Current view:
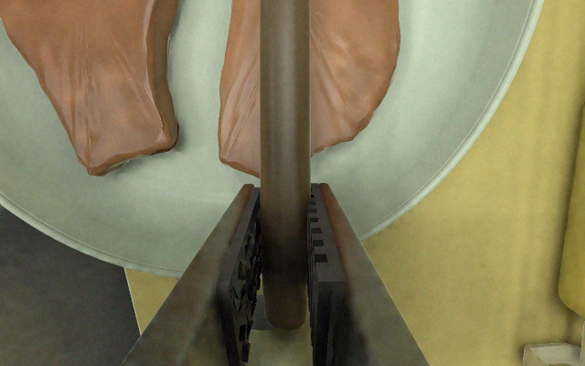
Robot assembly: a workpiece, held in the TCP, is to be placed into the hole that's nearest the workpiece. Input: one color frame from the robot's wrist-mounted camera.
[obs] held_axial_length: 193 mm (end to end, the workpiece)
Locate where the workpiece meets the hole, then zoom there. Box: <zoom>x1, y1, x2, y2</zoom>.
<zoom>170, 86, 450, 366</zoom>
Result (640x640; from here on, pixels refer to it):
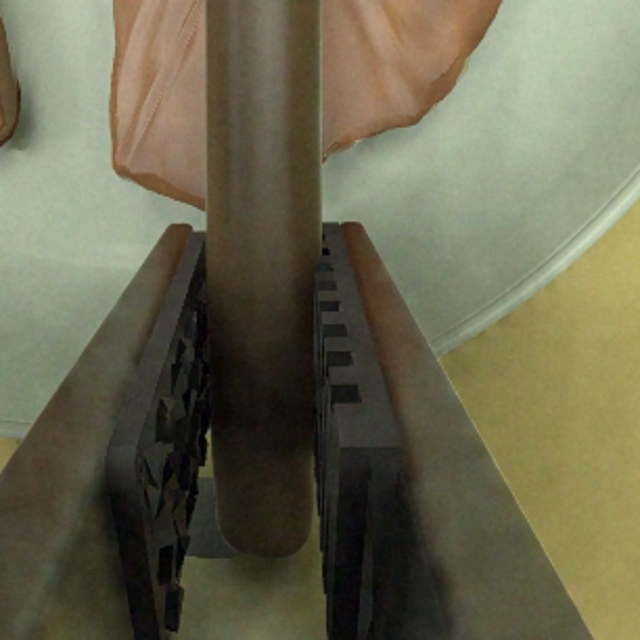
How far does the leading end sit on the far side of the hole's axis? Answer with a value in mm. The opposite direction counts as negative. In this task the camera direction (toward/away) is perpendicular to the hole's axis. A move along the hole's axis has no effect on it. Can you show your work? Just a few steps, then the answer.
Leading end at (265, 536), hole at (209, 514)
Gap along the axis ≈ 0.5 mm
Pushed straight in, it lands at (265, 540)
Its miss has a component of 28.6 px towards the camera
Scale that way ≈ 5.41 px/mm
Offset = 28.6 / 5.41 = 5.3 mm
So: -5.3
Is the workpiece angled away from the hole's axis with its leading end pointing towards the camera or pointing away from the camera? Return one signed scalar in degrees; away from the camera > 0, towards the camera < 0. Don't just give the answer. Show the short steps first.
Leading end at (265, 536)
50 mm back along its center line: (263, 179)
If it were straight, that would be at (271, 174)
The difference has a component of 3.9 px towards the camera
At about 1.02 px/mm, that's 3.9 / 1.02 = 3.8 mm
Its back end leans asin(3.8 / 50) = 4° that way, so its leading end points away from the camera
So: 4
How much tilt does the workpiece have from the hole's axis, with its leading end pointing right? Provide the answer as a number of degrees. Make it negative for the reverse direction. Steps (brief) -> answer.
Leading end at (265, 536)
50 mm back along its center line: (263, 179)
If it were straight, that would be at (271, 174)
The difference has a component of 9.3 px left
At about 8.61 px/mm, that's 9.3 / 8.61 = 1.1 mm
Its back end leans asin(1.1 / 50) = 1° that way, so its leading end points right
So: 1
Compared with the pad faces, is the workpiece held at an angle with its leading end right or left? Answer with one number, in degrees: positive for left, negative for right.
1
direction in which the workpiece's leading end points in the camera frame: [0.00, 0.96, 0.26]
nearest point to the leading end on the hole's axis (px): (209, 510)
